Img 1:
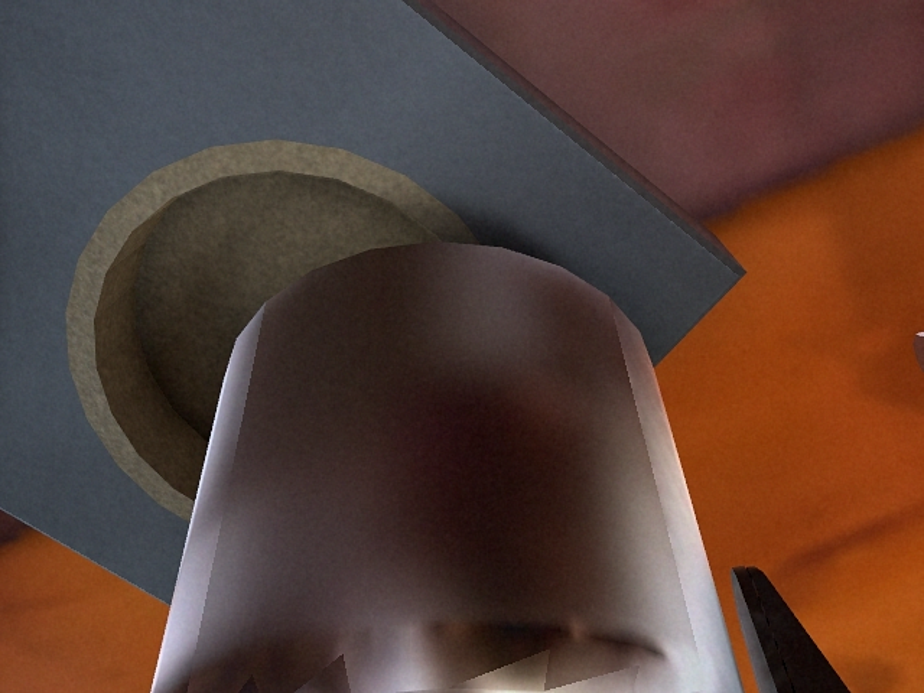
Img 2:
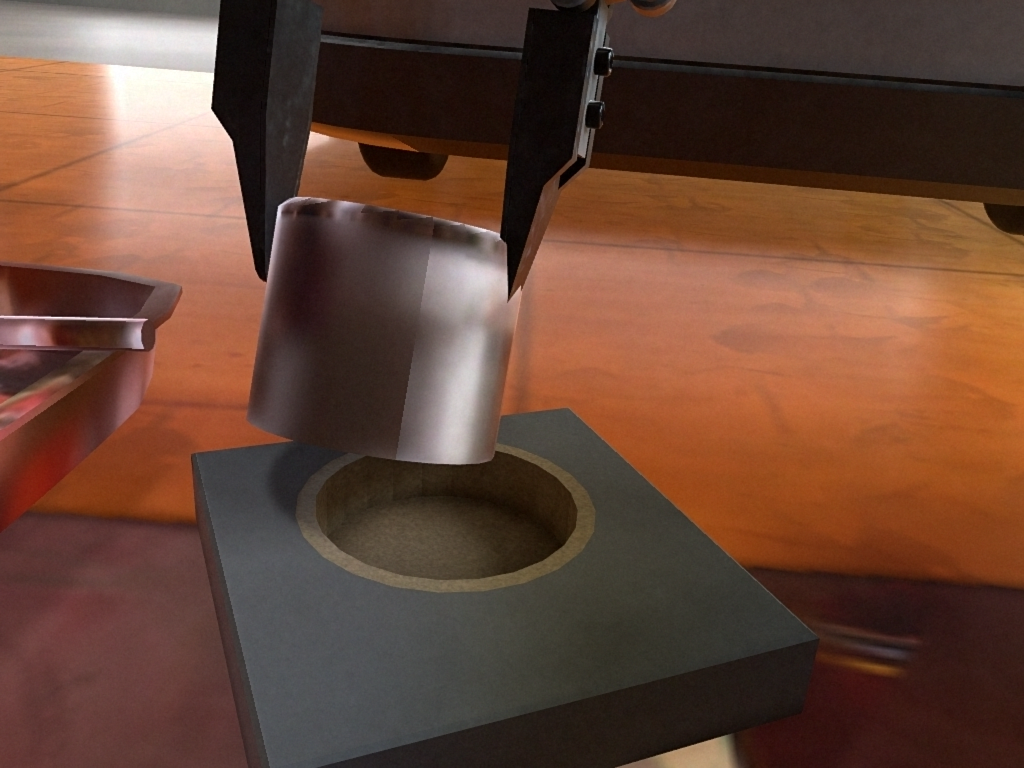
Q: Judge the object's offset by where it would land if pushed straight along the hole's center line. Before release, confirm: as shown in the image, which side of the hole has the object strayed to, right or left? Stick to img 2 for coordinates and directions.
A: Left
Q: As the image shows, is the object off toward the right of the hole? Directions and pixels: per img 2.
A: No
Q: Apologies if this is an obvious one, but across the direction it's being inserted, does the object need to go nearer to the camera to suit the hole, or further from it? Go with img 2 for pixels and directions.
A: nearer
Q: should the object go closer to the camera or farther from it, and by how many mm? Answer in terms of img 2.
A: closer to the camera, 12 mm
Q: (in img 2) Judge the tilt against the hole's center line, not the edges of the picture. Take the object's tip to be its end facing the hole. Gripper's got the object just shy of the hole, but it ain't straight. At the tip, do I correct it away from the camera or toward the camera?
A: Away
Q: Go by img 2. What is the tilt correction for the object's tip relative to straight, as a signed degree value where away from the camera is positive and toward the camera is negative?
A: +18°
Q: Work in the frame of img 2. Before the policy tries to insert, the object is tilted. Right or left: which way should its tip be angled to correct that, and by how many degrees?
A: Right, 8 degrees
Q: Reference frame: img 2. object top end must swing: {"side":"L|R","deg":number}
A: {"side":"L","deg":8}
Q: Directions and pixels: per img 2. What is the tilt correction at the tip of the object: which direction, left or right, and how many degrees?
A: Right, 8°
